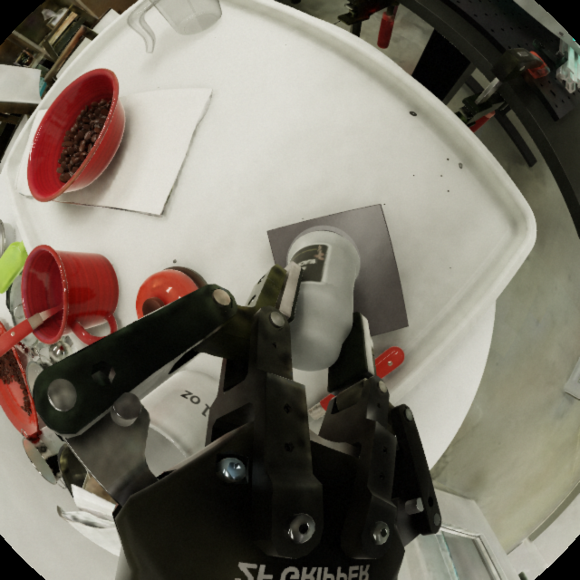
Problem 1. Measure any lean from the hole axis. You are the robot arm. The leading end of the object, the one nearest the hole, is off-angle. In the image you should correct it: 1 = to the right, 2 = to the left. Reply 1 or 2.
2

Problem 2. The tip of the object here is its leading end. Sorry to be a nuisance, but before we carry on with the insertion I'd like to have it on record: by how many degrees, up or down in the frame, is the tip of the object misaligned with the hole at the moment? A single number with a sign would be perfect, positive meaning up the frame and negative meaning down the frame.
+34°

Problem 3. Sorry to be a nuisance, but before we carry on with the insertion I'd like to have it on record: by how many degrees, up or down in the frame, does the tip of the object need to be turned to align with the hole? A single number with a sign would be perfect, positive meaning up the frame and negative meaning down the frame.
-34°
